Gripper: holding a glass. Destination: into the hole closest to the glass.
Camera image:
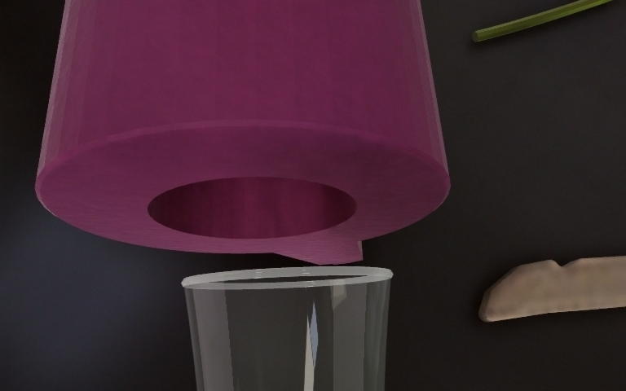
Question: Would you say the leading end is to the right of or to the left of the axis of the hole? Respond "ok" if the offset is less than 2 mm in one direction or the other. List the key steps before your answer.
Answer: Leading end at (288, 276), hole at (255, 214)
Gap along the axis ≈ 16.7 mm
Pushed straight in, it lands at (286, 208)
Its miss has a component of 30.9 px right
Scale that way ≈ 4.03 px/mm
Offset = 30.9 / 4.03 = 7.7 mm
Answer: Right
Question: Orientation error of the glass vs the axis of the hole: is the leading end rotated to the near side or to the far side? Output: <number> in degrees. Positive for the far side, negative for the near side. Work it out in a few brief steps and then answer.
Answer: If it were straight, the glass would be seen about 81° from end-on
It's seen about 86° from end-on
Its rear end leans 86 - 81 = 5° to the far side, so its leading end points to the near side
Answer: -5
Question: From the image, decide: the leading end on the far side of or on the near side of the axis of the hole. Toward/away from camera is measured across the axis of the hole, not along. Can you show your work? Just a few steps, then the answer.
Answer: Leading end at (288, 276), hole at (255, 214)
Gap along the axis ≈ 16.7 mm
Pushed straight in, it lands at (286, 208)
Its miss has a component of 5.7 px to the near side
Scale that way ≈ 1.19 px/mm
Offset = 5.7 / 1.19 = 4.8 mm
Answer: Near side
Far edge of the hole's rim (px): (258, 238)
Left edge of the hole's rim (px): (150, 217)
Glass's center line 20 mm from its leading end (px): (291, 367)
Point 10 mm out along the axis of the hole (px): (256, 253)
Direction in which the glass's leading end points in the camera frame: [-0.05, -0.97, 0.24]
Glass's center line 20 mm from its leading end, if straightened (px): (291, 368)
